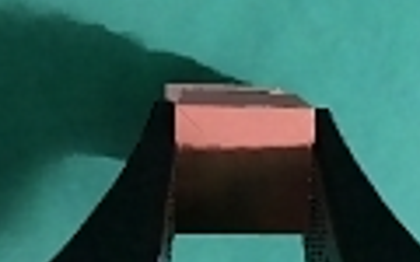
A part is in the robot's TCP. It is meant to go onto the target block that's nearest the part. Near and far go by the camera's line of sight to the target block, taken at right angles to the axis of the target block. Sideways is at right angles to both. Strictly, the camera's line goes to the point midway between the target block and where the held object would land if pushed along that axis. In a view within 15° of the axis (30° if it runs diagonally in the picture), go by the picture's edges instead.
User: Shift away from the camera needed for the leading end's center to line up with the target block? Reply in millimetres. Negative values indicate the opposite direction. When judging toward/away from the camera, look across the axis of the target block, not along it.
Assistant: -0.1
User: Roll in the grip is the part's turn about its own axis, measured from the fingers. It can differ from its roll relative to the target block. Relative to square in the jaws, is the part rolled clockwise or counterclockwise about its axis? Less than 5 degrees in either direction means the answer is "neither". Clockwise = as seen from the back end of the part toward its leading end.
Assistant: neither
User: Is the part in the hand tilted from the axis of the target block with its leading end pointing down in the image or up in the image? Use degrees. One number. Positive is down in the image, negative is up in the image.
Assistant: -9
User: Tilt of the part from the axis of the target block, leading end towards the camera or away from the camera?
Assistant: away
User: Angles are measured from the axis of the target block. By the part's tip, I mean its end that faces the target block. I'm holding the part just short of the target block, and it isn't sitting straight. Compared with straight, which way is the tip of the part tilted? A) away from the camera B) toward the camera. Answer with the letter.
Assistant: A
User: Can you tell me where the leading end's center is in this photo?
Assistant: (238, 144)
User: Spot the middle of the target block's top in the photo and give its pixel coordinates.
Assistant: (234, 142)
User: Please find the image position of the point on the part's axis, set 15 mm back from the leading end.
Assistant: (241, 157)
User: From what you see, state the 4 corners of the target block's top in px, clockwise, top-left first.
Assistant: (180, 88), (288, 91), (283, 192), (178, 196)
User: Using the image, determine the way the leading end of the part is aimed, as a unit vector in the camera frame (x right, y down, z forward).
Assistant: [-0.10, -0.19, 0.98]
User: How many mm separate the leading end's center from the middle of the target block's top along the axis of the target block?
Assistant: Can't tell exactly from this far: about 0 to 11 mm. A closer look would settle it.
